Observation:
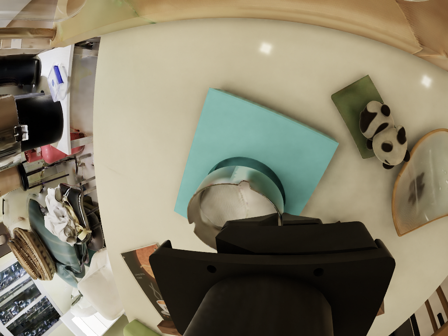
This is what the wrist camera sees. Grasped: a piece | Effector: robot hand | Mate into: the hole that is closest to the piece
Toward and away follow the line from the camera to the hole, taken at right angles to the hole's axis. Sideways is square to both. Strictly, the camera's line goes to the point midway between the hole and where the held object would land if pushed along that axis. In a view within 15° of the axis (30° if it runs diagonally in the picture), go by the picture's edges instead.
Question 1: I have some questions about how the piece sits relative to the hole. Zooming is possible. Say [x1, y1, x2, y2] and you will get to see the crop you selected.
[170, 110, 340, 280]
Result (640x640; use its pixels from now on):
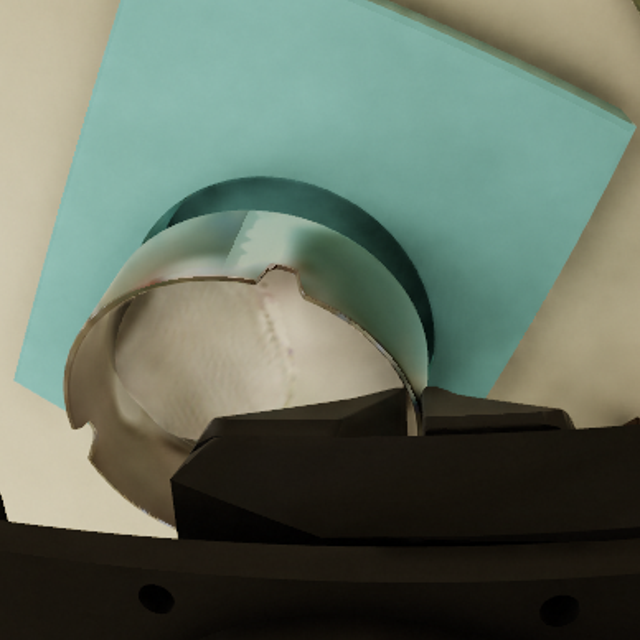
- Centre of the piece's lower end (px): [262, 353]
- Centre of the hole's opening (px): [272, 333]
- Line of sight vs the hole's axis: 30.2 degrees
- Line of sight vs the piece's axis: 38.2 degrees
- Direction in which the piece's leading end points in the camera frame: [0.25, -0.45, 0.86]
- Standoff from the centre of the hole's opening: 10.2 mm
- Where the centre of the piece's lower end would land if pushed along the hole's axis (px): [274, 336]
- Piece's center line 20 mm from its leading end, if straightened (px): [236, 391]

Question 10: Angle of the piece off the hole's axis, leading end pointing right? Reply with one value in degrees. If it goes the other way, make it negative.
-9.9

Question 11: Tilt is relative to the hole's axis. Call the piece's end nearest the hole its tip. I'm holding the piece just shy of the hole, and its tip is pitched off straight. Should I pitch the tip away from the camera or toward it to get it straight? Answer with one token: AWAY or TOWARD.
AWAY

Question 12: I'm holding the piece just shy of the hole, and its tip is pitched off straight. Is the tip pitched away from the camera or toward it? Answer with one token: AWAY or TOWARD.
TOWARD
